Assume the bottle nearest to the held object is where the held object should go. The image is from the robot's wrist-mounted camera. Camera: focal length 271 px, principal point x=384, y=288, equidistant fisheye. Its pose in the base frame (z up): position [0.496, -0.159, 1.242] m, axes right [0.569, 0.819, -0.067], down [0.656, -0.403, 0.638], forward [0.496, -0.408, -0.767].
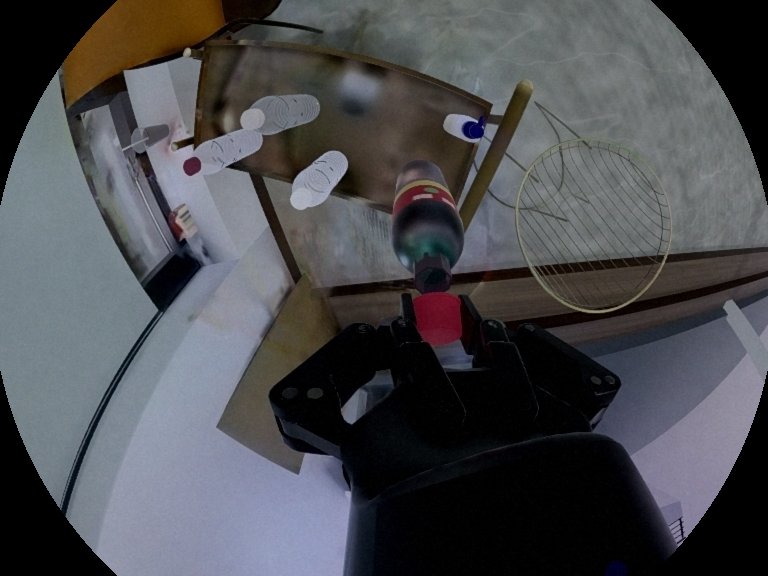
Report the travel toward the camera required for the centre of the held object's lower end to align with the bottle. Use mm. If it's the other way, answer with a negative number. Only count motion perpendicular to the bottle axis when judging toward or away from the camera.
+5

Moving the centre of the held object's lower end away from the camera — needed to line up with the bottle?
no

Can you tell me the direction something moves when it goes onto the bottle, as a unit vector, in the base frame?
[0.00, 0.00, -1.00]

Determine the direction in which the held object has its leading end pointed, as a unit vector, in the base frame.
[-0.27, 0.15, -0.95]

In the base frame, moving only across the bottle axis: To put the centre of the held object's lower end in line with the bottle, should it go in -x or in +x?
-x

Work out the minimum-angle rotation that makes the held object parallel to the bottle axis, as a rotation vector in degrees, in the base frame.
[-9, -16, 0]

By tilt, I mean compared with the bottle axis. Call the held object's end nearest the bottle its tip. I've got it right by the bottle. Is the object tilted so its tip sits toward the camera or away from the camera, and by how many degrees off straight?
Tip toward the camera, 18°
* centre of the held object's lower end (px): x=435, y=305
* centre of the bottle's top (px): x=432, y=282
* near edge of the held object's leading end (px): x=433, y=292
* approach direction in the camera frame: [0.07, -0.64, 0.77]
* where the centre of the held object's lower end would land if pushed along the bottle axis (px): x=433, y=288
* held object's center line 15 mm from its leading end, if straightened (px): x=436, y=323
